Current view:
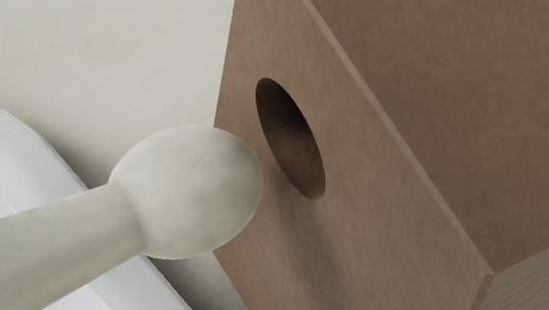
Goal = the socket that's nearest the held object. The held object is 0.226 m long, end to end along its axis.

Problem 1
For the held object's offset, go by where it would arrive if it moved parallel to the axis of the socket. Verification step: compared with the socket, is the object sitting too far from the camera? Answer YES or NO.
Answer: YES
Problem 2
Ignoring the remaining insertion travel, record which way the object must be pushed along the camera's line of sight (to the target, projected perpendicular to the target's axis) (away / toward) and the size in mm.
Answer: Toward, 5.5 mm
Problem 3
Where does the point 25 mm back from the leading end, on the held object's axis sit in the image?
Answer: (59, 247)
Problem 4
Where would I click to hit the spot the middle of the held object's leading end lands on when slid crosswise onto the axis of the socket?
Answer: (267, 149)
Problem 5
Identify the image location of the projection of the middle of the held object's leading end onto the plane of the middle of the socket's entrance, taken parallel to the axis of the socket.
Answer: (278, 150)
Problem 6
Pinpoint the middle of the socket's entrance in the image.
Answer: (290, 139)
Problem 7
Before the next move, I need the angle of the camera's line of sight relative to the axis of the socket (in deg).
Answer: 70°
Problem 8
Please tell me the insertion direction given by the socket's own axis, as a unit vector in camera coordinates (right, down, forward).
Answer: [0.76, -0.38, 0.53]
